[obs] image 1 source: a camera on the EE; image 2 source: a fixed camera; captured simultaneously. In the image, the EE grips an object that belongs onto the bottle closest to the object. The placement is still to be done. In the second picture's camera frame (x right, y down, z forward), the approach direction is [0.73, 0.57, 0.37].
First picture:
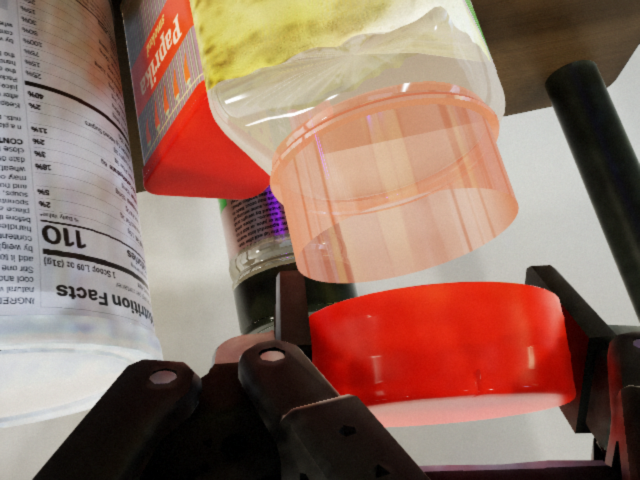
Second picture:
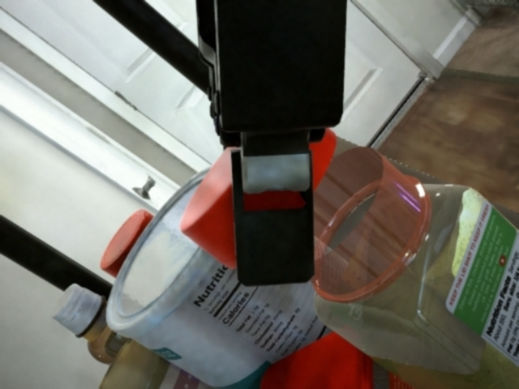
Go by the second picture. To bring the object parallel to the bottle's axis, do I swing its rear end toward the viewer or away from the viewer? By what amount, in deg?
toward, 9°
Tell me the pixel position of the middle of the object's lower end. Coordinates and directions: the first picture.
(427, 318)
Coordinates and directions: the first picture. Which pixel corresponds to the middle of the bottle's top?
(385, 166)
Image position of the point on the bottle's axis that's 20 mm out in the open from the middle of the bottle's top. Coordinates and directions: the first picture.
(409, 248)
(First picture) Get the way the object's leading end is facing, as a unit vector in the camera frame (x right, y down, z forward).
[-0.07, -0.94, 0.35]
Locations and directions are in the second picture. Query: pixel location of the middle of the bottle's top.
(363, 234)
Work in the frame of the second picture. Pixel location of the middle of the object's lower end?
(279, 198)
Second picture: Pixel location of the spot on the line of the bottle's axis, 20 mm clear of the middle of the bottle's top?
(323, 201)
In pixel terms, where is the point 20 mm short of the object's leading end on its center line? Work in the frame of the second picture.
(230, 161)
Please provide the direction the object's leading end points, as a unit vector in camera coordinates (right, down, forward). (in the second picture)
[0.77, 0.59, 0.22]
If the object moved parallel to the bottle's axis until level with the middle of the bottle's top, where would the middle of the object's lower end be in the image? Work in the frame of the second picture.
(349, 254)
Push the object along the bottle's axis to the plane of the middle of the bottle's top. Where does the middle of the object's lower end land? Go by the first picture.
(388, 182)
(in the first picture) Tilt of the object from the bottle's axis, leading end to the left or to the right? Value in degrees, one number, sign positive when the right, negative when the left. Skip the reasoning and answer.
9
